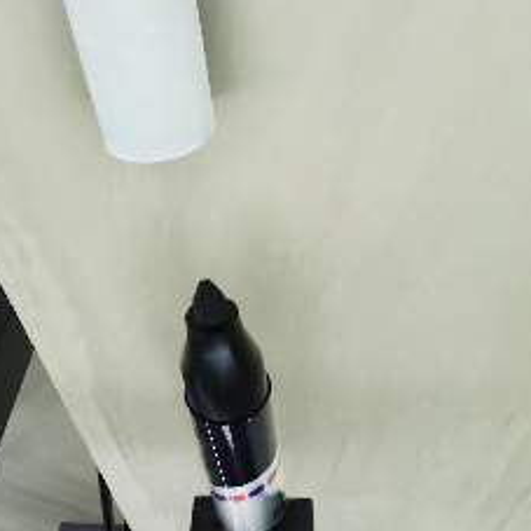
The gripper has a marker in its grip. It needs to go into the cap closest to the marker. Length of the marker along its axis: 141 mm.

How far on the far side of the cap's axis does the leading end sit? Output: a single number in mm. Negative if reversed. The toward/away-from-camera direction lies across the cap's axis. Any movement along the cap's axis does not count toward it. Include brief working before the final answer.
Leading end at x=204, y=281, cap at x=159, y=131
Gap along the axis ≈ 18.4 mm
Pushed straight in, it lands at x=182, y=169
Its miss has a component of 41.4 px nearer to the camera
Scale that way ≈ 4.16 px/mm
Offset = 41.4 / 4.16 = 10.0 mm
=> -10.0
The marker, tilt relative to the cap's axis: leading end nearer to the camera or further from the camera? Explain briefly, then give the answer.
Leading end at x=204, y=281
50 mm back along its center line: x=245, y=474
If it were straight, that would be at x=239, y=456
The difference has a component of 19.6 px nearer to the camera
At about 4.72 px/mm, that's 19.6 / 4.72 = 4.2 mm
Its rear end leans asin(4.2 / 50) = 5° that way, so its leading end points further from the camera
=> Further
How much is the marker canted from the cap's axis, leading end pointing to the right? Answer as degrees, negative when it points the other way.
0
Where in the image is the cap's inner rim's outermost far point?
x=155, y=107
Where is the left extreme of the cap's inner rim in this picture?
x=106, y=142
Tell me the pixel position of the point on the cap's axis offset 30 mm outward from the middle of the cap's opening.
x=195, y=292
